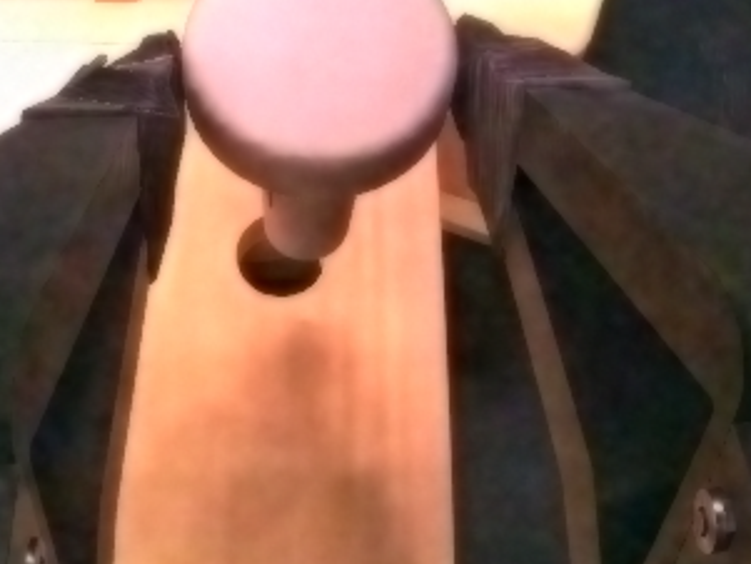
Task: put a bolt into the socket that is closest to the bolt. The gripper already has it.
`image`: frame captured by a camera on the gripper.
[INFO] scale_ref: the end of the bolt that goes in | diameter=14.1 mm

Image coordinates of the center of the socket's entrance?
(281, 254)
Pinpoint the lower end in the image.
(306, 222)
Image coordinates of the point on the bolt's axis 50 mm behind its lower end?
(319, 62)
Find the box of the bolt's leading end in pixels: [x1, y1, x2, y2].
[263, 184, 348, 261]
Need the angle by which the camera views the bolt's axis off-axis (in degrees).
23.4°
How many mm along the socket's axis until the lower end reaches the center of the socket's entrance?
26.2 mm
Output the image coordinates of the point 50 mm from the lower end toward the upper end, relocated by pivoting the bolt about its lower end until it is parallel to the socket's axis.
(321, 67)
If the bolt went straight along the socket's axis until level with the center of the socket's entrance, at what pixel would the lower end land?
(300, 277)
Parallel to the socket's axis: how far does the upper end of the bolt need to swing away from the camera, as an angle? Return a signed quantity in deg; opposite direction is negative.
-0.7
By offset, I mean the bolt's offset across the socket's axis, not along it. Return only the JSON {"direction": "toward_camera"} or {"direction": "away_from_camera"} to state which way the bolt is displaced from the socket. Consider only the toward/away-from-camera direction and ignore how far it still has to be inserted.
{"direction": "toward_camera"}
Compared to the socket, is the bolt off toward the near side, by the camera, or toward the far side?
Toward the near side, 4.1 mm.
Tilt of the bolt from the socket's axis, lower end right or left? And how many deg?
Right, 0.4°
